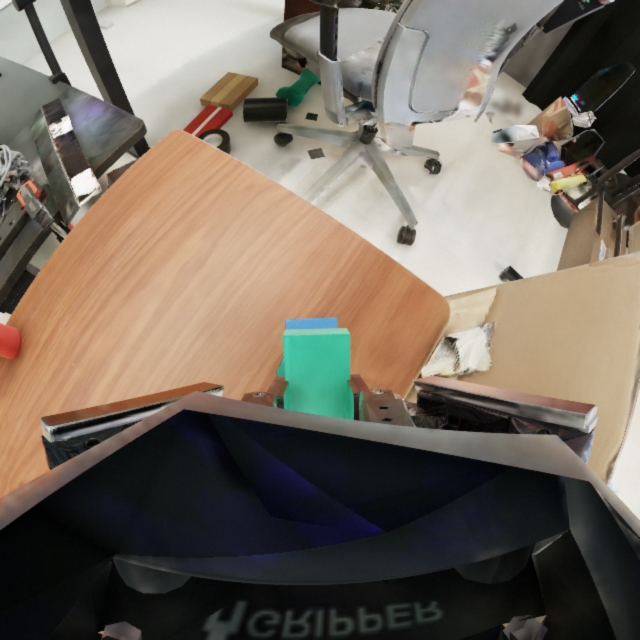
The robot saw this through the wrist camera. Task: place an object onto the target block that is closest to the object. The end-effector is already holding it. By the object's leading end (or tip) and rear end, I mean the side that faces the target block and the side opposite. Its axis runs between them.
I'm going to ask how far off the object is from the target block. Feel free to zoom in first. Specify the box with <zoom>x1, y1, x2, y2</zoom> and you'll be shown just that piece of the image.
<zoom>180, 260, 430, 510</zoom>
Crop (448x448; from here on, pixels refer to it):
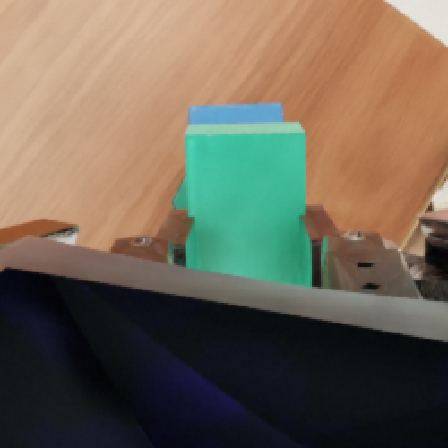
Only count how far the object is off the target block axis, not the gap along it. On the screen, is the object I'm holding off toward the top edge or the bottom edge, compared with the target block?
bottom
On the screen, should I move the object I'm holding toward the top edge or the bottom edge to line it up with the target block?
top
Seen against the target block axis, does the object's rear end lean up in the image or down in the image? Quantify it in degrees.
Down, 21°
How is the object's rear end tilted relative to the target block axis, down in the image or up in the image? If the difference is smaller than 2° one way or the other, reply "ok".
Down
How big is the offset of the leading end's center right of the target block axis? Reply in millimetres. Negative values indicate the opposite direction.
0
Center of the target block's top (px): [240, 200]
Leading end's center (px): [246, 235]
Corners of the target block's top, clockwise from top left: [187, 104], [282, 101], [294, 297], [195, 303]
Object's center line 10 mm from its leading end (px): [247, 249]
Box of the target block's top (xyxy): [187, 101, 294, 303]
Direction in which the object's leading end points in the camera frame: [-0.01, -0.14, 0.99]
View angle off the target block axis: 7°
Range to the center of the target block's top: 17.3 cm
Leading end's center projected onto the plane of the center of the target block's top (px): [240, 236]
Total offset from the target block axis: 11 mm
